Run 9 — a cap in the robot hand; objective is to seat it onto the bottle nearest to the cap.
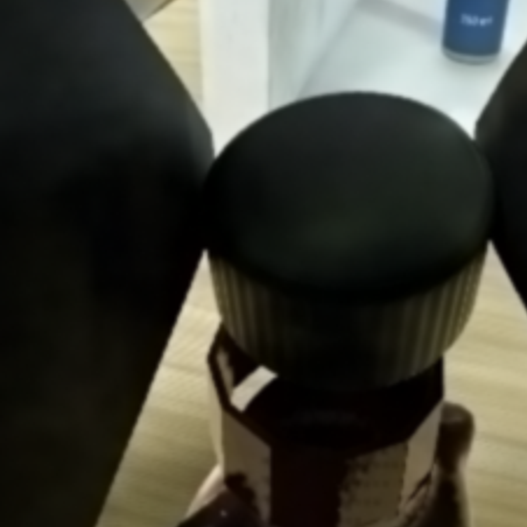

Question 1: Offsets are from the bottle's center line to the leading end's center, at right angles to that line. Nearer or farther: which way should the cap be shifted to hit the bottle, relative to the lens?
Nearer

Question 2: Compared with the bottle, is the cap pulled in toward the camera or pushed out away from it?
Pushed out
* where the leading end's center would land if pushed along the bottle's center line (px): (341, 313)
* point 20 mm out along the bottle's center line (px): (332, 238)
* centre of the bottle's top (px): (326, 351)
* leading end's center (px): (345, 265)

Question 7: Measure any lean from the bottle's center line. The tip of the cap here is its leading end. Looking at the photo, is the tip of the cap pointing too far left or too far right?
It's pointing too far right.

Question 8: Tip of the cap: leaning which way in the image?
Right

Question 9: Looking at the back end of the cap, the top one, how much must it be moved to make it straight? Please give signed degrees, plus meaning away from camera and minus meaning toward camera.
+16°
